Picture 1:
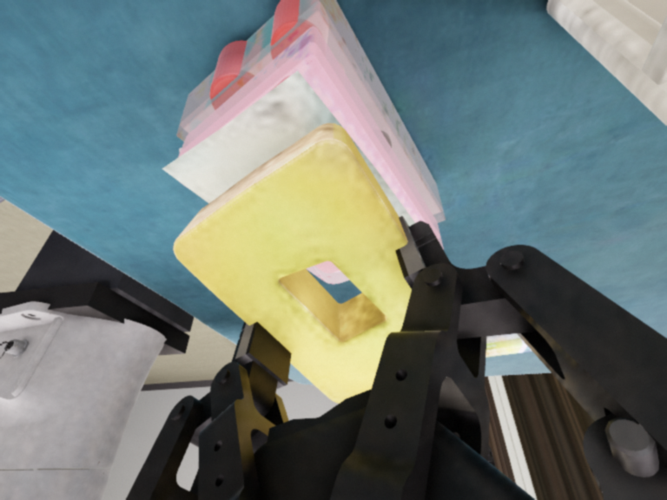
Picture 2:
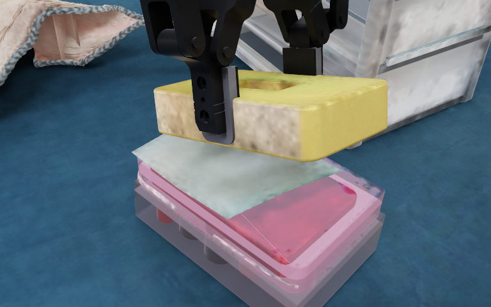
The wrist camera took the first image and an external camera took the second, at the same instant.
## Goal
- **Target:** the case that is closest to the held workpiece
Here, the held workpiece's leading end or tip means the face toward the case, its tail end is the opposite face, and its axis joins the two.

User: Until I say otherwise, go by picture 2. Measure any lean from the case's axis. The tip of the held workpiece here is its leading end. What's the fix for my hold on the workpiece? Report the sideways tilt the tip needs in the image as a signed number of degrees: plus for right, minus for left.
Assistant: -7.3°
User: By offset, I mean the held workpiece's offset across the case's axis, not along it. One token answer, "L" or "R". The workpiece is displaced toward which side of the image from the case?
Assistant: R
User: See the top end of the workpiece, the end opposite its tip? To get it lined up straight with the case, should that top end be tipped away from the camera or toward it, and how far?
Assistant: Toward the camera, 22.7 degrees.
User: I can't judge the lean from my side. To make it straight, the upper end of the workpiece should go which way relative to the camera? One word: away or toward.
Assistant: toward
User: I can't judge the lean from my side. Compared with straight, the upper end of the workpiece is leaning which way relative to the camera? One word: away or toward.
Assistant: away
